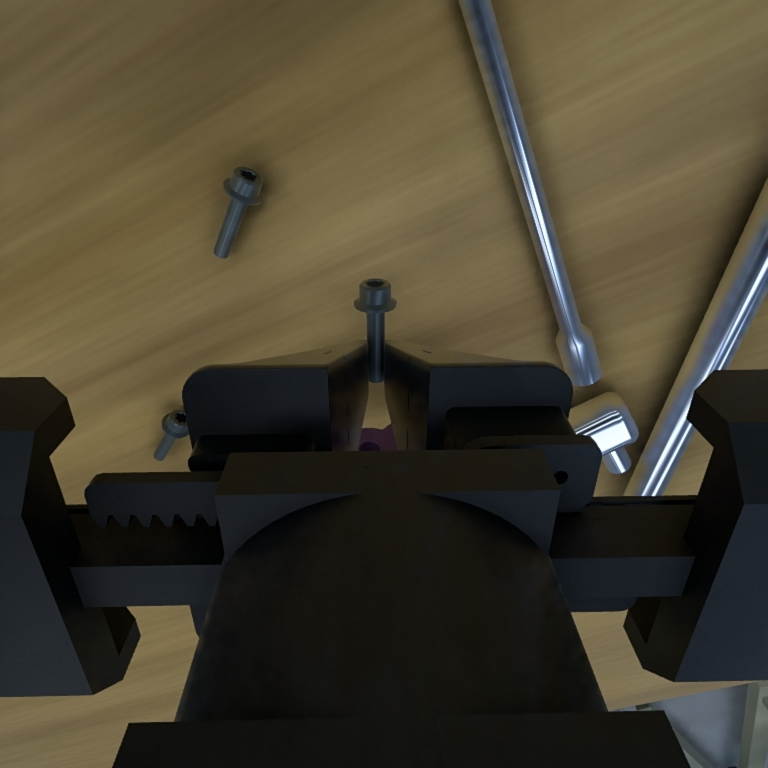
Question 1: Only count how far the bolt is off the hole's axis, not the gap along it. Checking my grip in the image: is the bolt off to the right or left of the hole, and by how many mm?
Right, 1.6 mm
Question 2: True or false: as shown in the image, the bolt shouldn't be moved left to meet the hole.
False
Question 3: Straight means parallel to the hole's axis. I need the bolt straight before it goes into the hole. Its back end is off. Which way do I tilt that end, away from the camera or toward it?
Toward the camera.
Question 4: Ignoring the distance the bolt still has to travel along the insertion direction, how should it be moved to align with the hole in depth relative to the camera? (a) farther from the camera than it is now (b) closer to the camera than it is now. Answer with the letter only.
b
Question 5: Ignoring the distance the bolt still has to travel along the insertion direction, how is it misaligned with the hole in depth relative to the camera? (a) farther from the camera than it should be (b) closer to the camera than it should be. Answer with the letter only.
a
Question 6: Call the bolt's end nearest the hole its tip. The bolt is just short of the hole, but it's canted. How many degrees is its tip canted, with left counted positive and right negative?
-2°
